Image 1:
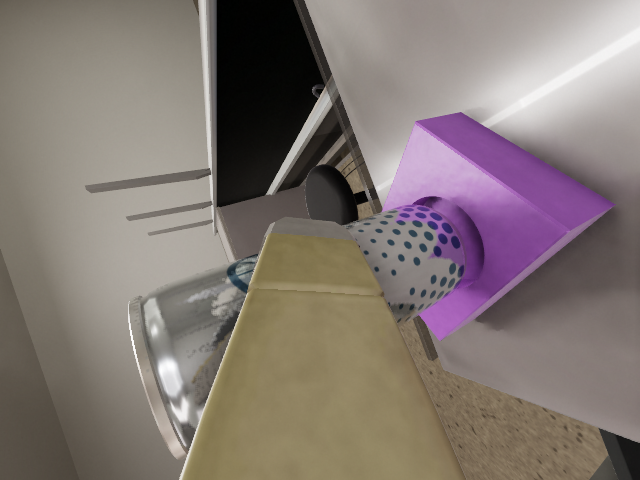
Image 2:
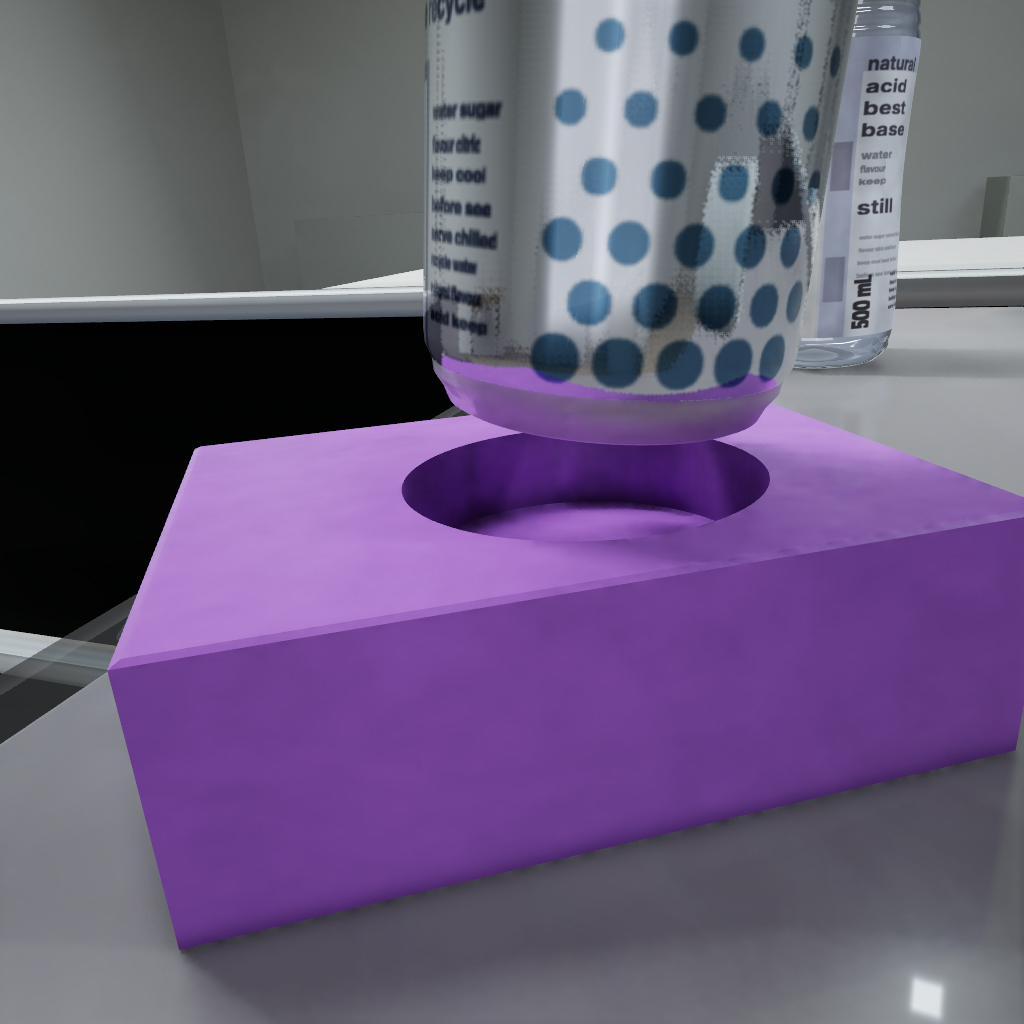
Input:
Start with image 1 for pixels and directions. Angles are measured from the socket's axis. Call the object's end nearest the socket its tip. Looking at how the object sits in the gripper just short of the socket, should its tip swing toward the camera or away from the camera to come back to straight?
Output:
Its tip should swing 6° toward the camera.
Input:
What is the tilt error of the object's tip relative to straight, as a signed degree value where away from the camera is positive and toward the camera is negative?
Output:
+6°
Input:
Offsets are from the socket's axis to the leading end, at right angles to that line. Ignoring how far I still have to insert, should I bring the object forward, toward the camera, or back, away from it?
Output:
I should bring it back.
